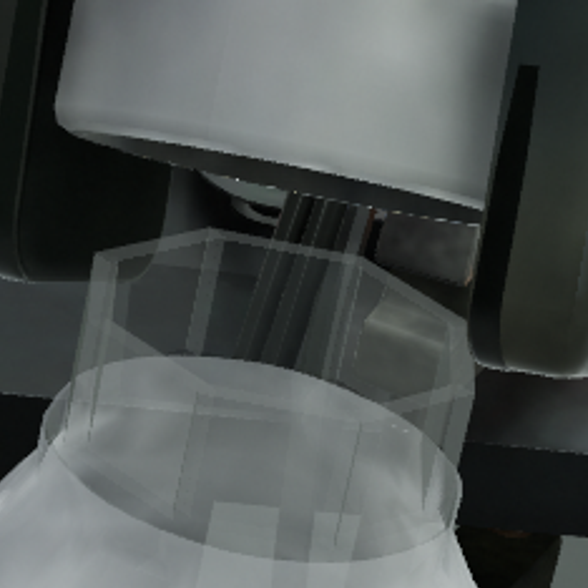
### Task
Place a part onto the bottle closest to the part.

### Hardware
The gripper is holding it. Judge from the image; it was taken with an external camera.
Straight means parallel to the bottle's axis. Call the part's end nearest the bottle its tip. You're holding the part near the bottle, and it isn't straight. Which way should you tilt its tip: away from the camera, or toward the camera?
away
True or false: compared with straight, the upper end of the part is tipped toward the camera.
False
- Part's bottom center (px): [305, 181]
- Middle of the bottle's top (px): [282, 322]
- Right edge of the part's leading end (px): [558, 234]
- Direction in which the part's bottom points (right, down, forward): [-0.20, 0.98, 0.06]
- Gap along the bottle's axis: 0.89 cm
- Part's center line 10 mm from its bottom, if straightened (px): [339, 20]
